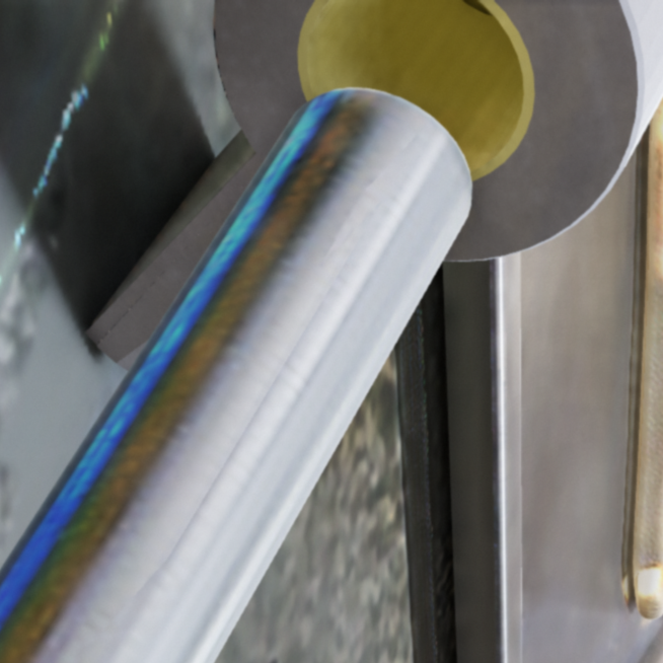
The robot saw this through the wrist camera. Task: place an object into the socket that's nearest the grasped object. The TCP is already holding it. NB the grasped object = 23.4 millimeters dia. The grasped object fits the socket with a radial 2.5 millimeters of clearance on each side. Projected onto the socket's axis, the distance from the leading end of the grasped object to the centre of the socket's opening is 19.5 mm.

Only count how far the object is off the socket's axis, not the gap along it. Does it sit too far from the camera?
No.

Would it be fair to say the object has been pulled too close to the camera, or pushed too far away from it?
pulled

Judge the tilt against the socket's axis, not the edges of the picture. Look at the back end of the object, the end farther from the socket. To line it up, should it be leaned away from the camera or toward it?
Toward it
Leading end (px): [378, 169]
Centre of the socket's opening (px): [411, 81]
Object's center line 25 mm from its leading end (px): [282, 328]
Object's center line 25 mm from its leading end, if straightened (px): [284, 311]
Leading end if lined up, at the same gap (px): [345, 178]
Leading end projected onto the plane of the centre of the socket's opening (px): [444, 70]
